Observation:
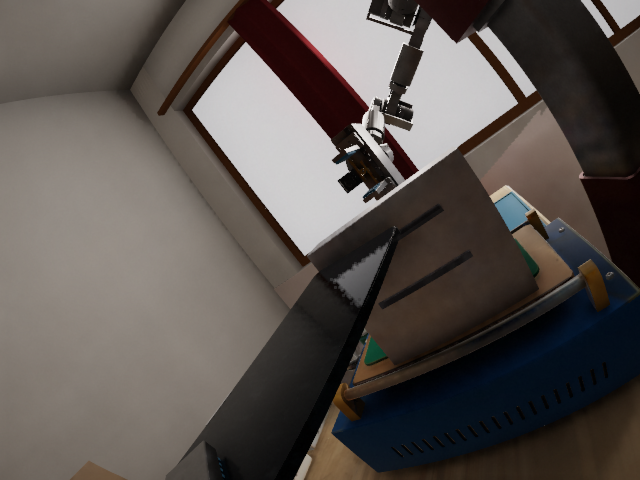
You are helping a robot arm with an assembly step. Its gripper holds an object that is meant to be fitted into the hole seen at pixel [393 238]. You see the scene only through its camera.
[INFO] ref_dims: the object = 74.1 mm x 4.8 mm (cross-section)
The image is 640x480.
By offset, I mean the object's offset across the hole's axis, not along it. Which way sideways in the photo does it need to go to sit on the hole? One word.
right
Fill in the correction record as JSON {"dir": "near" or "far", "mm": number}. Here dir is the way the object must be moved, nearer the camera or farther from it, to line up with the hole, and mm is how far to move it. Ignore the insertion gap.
{"dir": "near", "mm": 16.1}
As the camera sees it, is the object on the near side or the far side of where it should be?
the far side
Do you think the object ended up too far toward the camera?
No
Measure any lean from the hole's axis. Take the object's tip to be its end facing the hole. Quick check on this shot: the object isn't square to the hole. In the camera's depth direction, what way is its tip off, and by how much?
Toward the camera, 12°
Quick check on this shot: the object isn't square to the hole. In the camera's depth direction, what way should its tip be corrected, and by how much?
Away from the camera, 12°
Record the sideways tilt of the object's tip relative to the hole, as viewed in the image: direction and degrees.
Right, 2°
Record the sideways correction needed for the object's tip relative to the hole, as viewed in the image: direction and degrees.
Left, 2°
